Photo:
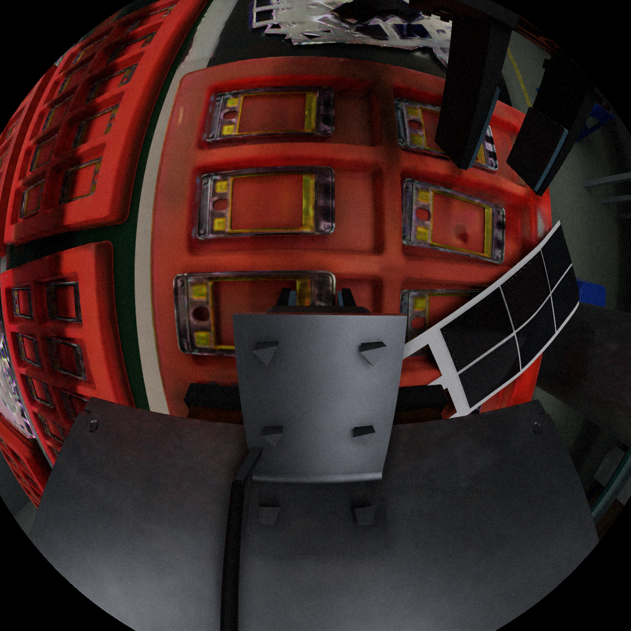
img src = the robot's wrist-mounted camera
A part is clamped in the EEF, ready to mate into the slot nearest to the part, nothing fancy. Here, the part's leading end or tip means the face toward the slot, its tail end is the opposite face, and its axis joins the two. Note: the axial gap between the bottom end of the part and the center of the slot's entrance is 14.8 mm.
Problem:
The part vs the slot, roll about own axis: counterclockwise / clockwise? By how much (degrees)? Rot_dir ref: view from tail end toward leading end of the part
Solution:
counterclockwise, 0.1°
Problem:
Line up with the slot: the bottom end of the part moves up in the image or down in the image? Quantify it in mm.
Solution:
down, 9.0 mm
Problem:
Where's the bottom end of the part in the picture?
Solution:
(250, 314)
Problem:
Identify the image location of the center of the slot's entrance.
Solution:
(280, 324)
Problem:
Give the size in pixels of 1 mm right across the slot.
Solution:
1.6
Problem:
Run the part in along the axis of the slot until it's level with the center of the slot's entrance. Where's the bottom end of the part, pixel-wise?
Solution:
(256, 309)
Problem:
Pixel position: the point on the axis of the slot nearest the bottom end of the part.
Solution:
(277, 329)
